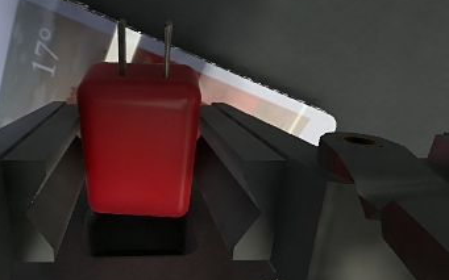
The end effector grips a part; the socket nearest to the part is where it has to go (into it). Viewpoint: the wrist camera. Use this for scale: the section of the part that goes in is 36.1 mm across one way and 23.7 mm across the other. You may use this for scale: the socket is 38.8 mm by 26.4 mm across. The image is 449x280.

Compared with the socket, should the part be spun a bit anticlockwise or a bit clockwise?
anticlockwise
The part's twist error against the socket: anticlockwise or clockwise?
The twist error is clockwise.
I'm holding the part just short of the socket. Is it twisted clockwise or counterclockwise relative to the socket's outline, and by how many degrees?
Clockwise, 6 degrees.
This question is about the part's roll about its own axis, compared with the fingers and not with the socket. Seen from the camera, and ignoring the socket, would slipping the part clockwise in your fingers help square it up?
No
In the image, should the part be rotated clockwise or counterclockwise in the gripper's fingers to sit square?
counterclockwise
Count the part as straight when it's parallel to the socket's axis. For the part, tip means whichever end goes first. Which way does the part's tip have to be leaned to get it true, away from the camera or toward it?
Toward
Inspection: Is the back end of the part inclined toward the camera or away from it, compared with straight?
The back end is inclined 7° toward the camera.
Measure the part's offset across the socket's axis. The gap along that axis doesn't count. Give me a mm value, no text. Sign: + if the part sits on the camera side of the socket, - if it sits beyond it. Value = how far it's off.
-12.3
